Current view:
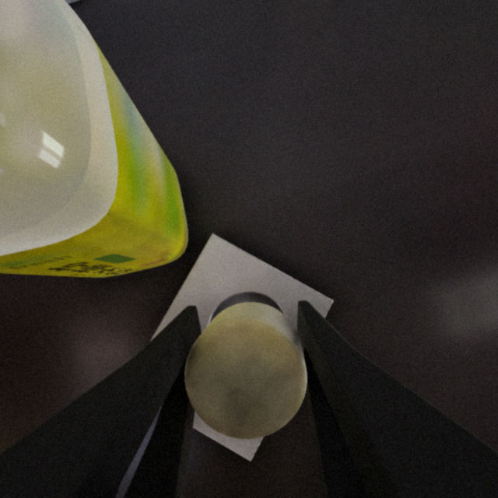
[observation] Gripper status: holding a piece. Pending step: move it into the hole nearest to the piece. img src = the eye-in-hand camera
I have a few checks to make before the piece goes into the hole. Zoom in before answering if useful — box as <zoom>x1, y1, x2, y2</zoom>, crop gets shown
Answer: <zoom>150, 260, 320, 430</zoom>
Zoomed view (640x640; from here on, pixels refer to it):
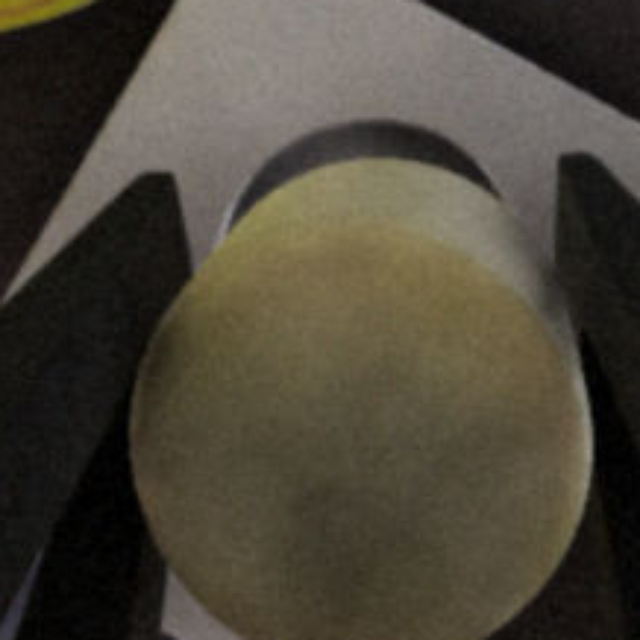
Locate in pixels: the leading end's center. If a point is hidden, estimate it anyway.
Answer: (379, 348)
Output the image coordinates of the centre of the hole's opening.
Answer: (370, 280)
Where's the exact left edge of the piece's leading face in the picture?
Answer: (190, 342)
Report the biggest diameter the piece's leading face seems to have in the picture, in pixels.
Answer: 383
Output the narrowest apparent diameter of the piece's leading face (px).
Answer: 374
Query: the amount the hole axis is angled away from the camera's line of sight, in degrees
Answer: 9
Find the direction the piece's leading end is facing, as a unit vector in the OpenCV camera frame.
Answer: [0.09, -0.03, 1.00]
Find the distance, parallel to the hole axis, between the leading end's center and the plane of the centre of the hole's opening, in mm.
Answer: Can't tell exactly when looking along the axis: roughly 24 to 39 mm. A look from the side would help.
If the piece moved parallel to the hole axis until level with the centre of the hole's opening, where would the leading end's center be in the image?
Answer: (372, 282)
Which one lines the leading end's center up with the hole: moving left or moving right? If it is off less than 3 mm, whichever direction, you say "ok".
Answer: ok
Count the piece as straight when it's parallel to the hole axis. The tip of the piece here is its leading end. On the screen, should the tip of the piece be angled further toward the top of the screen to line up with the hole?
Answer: No
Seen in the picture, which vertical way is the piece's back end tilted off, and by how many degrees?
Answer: Down, 8°
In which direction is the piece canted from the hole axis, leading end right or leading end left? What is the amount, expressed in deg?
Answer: 6° right
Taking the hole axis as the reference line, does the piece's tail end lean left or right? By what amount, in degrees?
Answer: 6° left
